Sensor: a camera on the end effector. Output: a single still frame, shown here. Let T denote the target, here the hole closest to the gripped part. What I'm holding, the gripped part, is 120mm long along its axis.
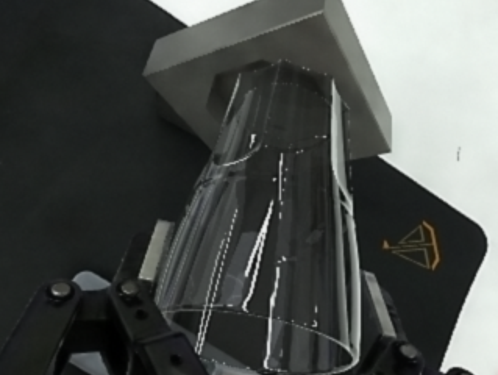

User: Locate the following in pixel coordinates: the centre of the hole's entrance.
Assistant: [267, 110]

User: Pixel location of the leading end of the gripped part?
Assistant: [287, 105]

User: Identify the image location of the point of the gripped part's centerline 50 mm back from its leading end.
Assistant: [273, 187]

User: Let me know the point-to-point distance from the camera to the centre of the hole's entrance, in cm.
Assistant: 24.4 cm

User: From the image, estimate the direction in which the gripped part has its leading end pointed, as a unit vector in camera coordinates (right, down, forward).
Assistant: [0.17, -0.83, 0.53]

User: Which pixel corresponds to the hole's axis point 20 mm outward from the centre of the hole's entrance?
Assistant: [262, 140]

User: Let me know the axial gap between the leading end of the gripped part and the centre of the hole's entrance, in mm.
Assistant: 1 mm

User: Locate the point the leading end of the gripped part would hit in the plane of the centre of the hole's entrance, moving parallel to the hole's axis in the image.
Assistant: [287, 104]

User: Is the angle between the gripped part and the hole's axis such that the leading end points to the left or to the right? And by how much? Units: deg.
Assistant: 0°

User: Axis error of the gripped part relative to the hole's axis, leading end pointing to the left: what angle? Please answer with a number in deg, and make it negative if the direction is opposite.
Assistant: 0

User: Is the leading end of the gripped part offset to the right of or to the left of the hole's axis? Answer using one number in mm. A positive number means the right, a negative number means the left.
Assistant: +9

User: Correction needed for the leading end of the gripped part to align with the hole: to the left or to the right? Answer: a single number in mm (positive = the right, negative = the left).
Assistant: -9

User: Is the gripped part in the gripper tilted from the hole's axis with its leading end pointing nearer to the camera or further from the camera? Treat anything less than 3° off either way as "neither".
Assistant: neither

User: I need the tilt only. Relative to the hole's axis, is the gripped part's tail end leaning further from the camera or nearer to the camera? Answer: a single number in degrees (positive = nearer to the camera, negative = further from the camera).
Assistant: 0

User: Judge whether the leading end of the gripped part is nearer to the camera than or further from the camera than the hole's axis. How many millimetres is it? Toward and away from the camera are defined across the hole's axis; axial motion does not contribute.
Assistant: Nearer, 7 mm
